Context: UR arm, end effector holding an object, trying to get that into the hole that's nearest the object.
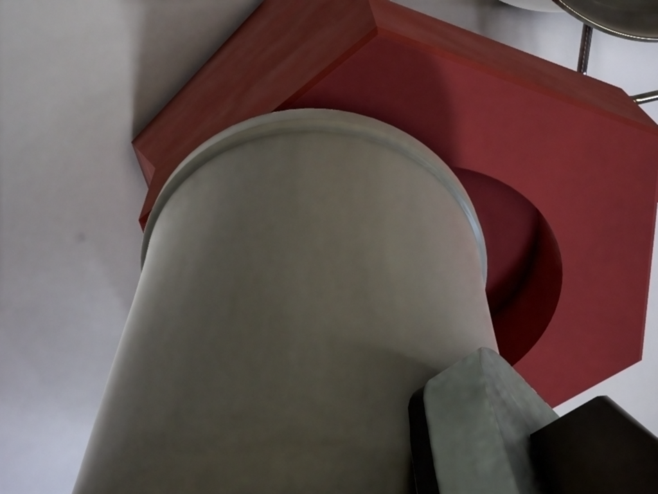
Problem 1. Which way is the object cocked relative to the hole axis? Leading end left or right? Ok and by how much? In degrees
right, 2 deg

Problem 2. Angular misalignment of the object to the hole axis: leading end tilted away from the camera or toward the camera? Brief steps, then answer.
Leading end at (314, 262)
30 mm back along its center line: (307, 420)
If it were straight, that would be at (322, 431)
The difference has a component of 12.4 px toward the camera
At about 6.89 px/mm, that's 12.4 / 6.89 = 1.8 mm
Its tail end leans asin(1.8 / 30) = 3° that way, so its leading end points away from the camera
Answer: away

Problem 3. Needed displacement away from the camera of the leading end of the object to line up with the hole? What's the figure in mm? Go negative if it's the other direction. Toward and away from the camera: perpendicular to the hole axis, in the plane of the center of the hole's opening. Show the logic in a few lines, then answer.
Leading end at (314, 262), hole at (412, 298)
Gap along the axis ≈ 12.1 mm
Pushed straight in, it lands at (312, 216)
Its miss has a component of 95.4 px toward the camera
Scale that way ≈ 5.23 px/mm
Offset = 95.4 / 5.23 = 18.2 mm
Answer: 18.2
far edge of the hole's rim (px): (423, 403)
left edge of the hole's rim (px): (264, 319)
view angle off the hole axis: 39 deg
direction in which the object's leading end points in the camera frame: [0.01, -0.51, 0.86]
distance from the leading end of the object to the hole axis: 22.7 mm
